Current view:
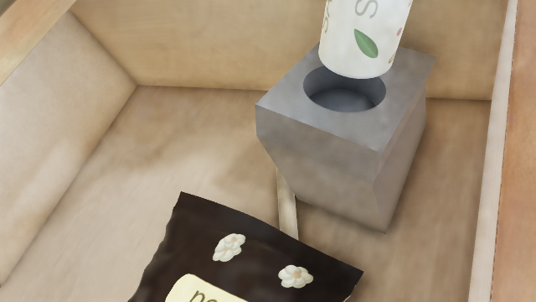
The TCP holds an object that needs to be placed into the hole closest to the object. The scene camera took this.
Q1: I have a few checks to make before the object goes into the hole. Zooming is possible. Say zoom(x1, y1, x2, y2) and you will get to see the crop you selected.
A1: zoom(290, 0, 450, 160)
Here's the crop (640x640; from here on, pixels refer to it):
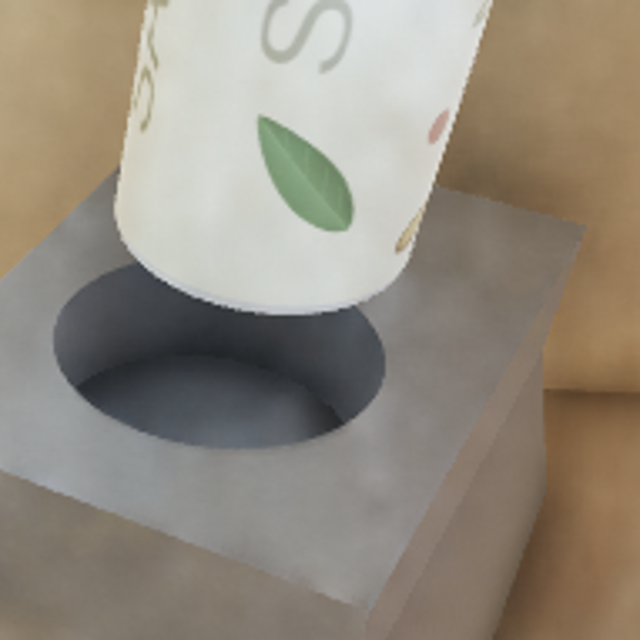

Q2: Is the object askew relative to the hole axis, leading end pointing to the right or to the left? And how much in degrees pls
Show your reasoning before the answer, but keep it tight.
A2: Leading end at (258, 235)
30 mm back along its center line: (308, 25)
If it were straight, that would be at (295, 23)
The difference has a component of 13.2 px to the right
At about 8.24 px/mm, that's 13.2 / 8.24 = 1.6 mm
Its tail end leans asin(1.6 / 30) = 3° that way, so its leading end points to the left
So: Left, 3°

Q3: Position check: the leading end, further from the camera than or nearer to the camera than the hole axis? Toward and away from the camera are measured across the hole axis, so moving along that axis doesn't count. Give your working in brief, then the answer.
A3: Leading end at (258, 235), hole at (217, 344)
Gap along the axis ≈ 9.6 mm
Pushed straight in, it lands at (247, 294)
Its miss has a component of 53.2 px further from the camera
Scale that way ≈ 4.05 px/mm
Offset = 53.2 / 4.05 = 13.1 mm
So: Further
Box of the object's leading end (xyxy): [115, 161, 403, 320]
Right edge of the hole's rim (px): (385, 366)
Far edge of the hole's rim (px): (232, 257)
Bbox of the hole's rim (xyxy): [53, 255, 385, 449]
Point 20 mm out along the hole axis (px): (238, 215)
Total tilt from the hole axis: 3°
